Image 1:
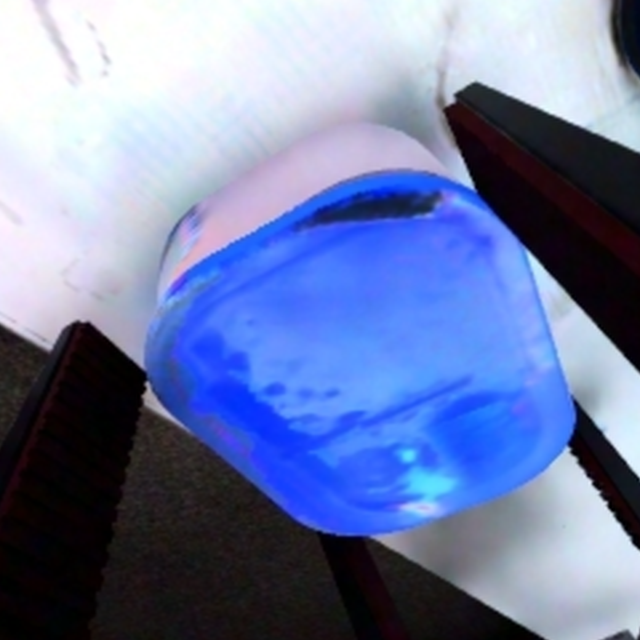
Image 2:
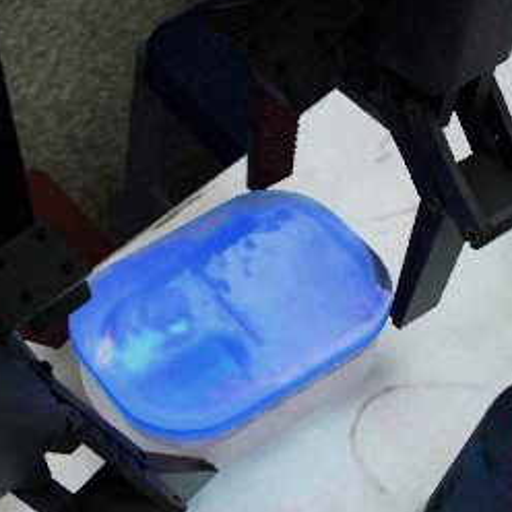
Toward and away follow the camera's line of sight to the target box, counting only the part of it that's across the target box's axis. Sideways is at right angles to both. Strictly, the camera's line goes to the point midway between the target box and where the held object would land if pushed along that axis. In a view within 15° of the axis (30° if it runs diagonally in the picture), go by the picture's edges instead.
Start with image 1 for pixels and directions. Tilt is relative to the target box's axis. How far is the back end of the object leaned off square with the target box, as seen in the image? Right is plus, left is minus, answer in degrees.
-5.3°
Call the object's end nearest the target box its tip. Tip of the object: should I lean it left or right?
Left.
